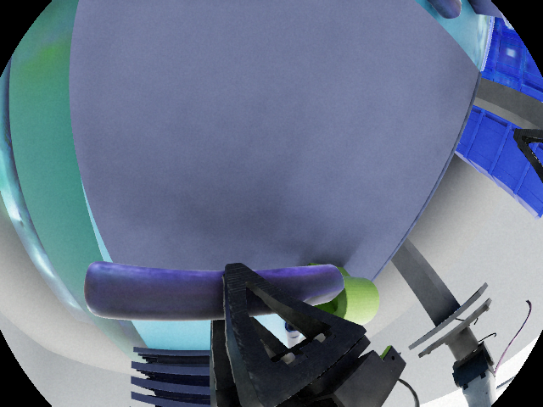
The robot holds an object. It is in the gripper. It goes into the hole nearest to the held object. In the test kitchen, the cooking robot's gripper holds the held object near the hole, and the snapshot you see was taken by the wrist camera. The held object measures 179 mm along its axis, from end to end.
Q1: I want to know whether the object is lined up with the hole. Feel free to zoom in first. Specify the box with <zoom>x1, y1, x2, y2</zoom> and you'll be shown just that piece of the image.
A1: <zoom>190, 197, 400, 407</zoom>
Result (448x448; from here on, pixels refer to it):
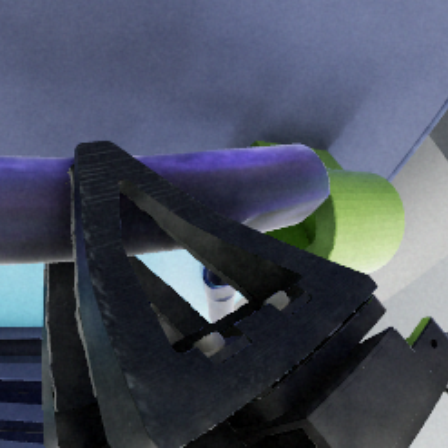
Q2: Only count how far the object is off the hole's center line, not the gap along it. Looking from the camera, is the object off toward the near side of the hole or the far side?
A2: Near side
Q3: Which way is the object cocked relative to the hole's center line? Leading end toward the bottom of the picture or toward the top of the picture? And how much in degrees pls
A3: 10° up
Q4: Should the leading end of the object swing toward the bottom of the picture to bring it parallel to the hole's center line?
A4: Yes
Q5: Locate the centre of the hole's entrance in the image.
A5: (285, 227)
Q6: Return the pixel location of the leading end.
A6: (299, 183)
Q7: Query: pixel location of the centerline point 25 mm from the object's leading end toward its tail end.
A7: (255, 191)
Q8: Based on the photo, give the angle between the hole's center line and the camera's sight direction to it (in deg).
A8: 43
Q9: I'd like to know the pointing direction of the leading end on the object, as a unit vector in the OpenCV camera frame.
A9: [0.85, 0.13, 0.51]
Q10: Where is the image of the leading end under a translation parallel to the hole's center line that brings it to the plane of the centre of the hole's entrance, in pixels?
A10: (306, 184)
